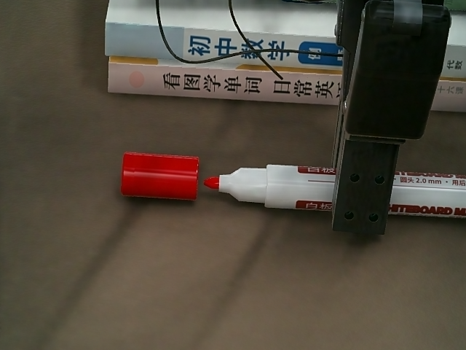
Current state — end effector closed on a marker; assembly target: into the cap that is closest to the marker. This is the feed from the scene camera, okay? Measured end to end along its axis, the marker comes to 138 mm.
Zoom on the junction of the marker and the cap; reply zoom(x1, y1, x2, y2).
zoom(180, 140, 280, 240)
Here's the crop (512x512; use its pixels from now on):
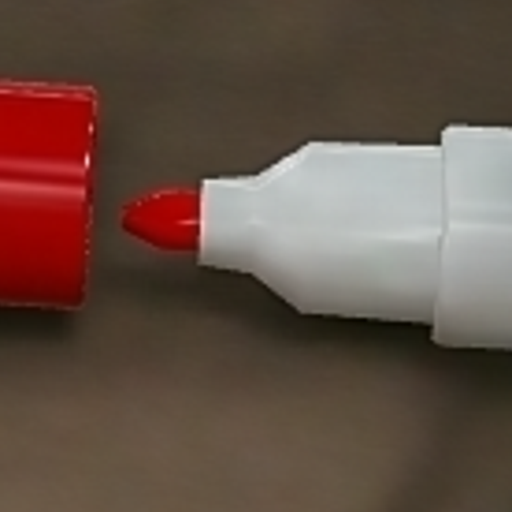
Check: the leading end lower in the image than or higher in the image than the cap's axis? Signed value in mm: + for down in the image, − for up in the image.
1.3
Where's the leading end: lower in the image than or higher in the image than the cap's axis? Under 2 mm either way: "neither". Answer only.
neither
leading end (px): [121, 217]
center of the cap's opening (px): [90, 198]
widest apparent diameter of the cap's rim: 183 px
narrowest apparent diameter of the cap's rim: 1 px
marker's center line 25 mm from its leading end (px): [450, 235]
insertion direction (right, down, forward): [-1.00, -0.07, -0.02]
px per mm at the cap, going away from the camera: 0.1
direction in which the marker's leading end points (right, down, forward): [-1.00, -0.05, -0.01]
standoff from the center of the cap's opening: 2.4 mm
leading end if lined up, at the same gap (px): [122, 200]
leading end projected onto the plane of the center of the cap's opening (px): [89, 215]
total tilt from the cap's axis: 1°
